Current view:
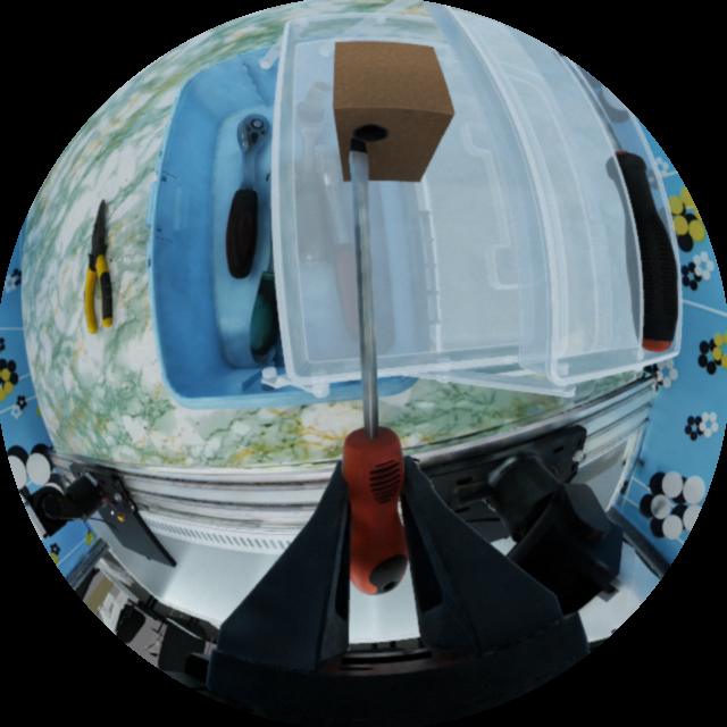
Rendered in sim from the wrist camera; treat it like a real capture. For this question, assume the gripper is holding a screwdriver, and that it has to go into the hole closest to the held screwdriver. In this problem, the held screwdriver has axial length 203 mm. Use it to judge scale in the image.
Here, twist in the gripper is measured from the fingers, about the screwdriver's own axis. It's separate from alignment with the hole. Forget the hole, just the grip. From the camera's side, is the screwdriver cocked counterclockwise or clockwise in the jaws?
clockwise

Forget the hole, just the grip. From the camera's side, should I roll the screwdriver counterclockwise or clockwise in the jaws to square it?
counterclockwise

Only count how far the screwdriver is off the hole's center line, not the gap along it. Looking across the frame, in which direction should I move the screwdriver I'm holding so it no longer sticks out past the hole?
To the right.

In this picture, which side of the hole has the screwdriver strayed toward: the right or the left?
It has strayed toward the left.

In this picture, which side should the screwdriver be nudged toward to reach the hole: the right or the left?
It should be nudged toward the right.
